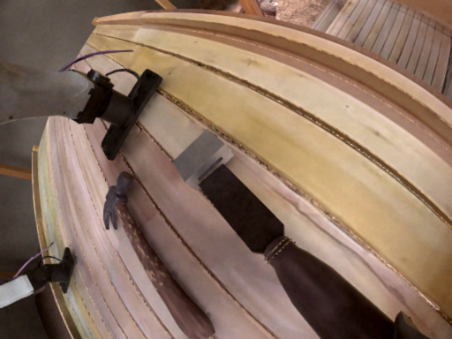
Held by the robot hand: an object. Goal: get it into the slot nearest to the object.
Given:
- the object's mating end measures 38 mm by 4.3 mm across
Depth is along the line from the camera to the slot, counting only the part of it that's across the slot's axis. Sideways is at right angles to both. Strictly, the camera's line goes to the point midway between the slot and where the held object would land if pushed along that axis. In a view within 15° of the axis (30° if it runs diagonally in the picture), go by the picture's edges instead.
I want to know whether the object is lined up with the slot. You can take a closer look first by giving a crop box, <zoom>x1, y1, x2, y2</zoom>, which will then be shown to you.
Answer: <zoom>160, 130, 330, 300</zoom>
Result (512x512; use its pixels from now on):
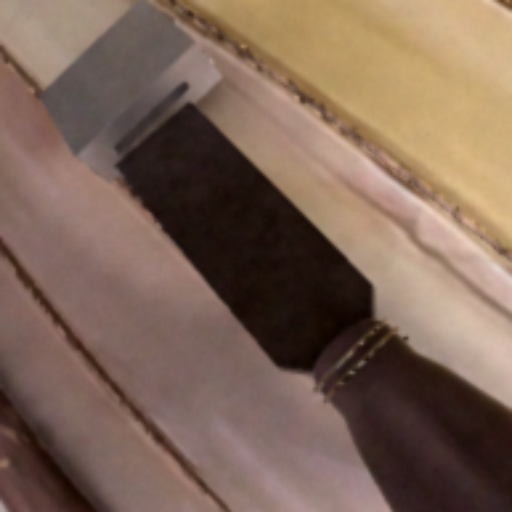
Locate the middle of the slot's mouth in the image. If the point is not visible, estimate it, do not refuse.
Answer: [151, 118]
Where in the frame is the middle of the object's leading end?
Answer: [152, 133]
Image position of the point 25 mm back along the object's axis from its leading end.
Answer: [183, 168]
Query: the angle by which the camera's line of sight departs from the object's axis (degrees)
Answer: 41°
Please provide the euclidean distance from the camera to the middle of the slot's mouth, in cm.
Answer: 23.7 cm
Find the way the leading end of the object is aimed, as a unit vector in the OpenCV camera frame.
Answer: [-0.49, -0.47, 0.73]
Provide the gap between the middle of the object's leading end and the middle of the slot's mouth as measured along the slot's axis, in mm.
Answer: 4 mm
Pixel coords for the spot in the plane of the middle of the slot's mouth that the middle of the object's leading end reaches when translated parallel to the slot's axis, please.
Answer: [147, 128]
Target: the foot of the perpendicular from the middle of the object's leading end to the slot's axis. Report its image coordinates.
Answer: [155, 123]
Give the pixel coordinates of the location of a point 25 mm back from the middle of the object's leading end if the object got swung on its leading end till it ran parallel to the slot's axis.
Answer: [182, 169]
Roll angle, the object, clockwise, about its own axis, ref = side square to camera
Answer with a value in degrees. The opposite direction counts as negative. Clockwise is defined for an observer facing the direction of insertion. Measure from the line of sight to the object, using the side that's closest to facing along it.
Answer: 1
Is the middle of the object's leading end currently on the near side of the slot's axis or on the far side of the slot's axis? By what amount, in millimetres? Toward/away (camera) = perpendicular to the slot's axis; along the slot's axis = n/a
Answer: Far side, 3 mm
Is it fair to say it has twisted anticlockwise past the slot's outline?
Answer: No
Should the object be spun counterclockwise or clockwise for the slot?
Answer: Counterclockwise
